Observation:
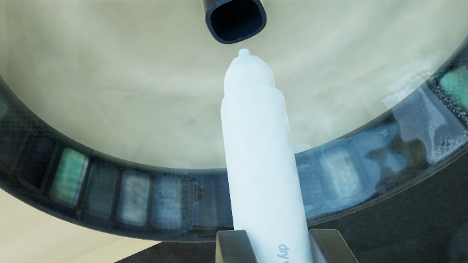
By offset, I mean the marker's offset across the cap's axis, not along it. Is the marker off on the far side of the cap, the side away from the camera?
Yes
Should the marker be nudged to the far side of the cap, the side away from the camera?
No
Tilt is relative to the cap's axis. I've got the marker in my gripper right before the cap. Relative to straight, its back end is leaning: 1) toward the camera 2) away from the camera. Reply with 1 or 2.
1
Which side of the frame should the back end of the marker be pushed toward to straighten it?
Right
